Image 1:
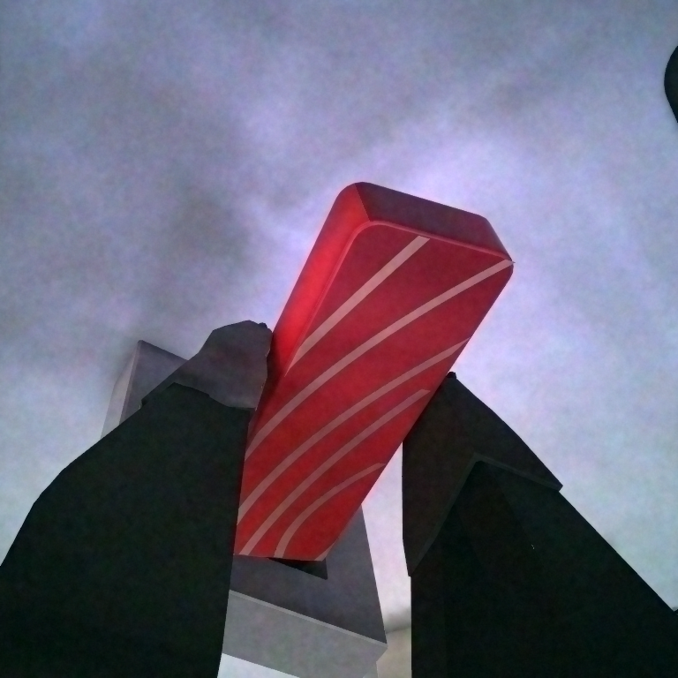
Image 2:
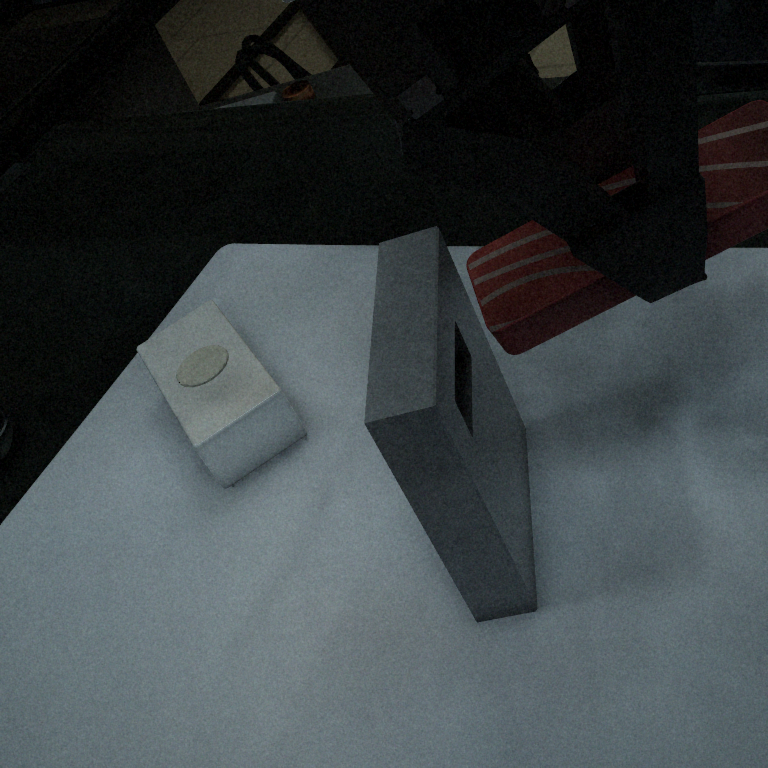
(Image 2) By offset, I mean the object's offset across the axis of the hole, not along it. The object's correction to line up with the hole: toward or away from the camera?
Away

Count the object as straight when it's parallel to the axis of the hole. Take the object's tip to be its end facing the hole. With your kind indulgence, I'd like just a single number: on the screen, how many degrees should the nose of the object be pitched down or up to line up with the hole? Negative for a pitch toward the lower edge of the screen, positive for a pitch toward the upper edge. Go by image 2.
+12°

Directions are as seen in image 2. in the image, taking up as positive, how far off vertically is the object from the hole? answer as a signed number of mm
+14.3 mm

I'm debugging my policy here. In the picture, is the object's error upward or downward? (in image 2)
Upward

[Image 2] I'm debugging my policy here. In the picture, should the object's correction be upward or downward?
Downward
